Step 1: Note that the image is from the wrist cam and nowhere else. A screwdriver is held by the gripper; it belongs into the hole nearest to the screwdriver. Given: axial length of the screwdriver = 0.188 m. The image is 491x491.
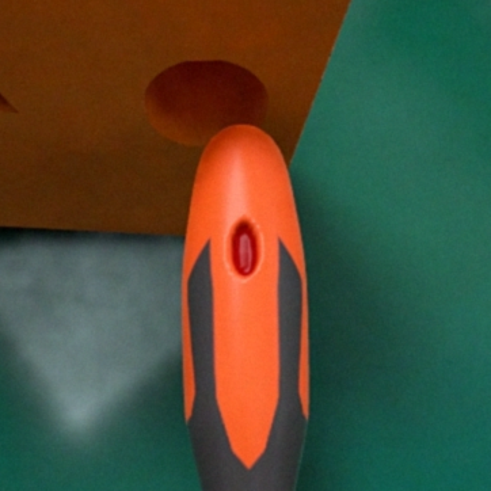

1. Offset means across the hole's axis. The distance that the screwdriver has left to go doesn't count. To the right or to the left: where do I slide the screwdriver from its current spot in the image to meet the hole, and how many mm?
To the left, 7.2 mm

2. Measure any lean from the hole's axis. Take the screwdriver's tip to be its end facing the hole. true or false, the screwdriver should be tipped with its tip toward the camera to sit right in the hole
false

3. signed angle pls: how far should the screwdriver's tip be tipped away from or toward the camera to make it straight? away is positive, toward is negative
+8.6°

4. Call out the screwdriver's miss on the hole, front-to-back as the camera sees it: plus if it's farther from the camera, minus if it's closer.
-3.6 mm
